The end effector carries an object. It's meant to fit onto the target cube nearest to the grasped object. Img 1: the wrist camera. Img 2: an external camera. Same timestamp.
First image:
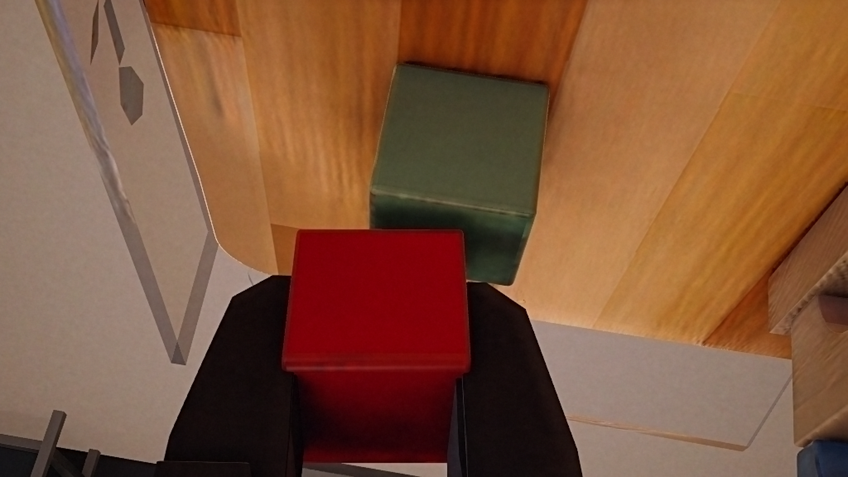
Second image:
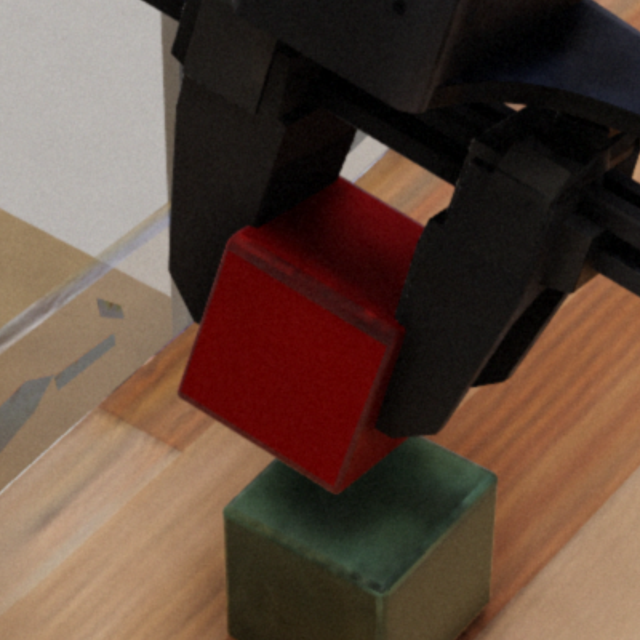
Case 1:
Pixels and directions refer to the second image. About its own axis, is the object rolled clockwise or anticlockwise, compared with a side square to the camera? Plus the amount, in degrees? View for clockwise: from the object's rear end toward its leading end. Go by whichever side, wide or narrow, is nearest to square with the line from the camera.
clockwise, 20 degrees
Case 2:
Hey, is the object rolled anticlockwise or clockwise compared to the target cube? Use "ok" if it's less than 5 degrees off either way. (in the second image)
ok
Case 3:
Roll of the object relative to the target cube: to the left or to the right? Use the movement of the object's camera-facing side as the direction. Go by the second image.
right
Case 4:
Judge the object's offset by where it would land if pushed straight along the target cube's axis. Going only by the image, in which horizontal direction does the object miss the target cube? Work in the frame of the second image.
Leftward
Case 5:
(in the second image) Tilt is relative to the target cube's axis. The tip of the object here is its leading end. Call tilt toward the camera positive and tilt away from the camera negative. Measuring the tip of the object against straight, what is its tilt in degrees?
+9°
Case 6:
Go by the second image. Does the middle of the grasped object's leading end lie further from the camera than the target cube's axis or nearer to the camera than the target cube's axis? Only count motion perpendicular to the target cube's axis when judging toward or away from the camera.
further
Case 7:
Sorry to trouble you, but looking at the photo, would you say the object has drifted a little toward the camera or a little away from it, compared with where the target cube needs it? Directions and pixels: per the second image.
away
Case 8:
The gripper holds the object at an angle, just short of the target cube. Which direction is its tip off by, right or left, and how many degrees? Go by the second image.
Left, 16 degrees
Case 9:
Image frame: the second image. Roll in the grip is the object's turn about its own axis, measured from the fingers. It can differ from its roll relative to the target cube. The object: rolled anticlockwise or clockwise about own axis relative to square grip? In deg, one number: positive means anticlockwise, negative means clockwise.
1
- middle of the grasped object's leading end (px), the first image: [381, 282]
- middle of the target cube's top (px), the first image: [445, 243]
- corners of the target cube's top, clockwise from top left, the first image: [366, 188], [537, 215], [513, 289], [367, 266]
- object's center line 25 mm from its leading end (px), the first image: [378, 398]
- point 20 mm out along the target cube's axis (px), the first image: [429, 342]
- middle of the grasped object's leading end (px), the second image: [306, 409]
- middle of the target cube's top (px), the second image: [361, 489]
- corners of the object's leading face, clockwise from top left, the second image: [172, 399], [279, 324], [434, 418], [334, 500]
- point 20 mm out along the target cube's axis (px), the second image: [363, 392]
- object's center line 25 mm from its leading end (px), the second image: [355, 273]
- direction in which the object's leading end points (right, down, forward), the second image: [-0.33, 0.76, 0.56]
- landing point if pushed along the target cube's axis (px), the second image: [306, 458]
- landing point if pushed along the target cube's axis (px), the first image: [390, 233]
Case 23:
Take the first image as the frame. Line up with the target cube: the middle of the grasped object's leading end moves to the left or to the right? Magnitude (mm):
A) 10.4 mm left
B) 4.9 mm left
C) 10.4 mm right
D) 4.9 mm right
C
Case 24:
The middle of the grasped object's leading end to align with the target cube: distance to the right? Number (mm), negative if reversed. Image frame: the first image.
10.4
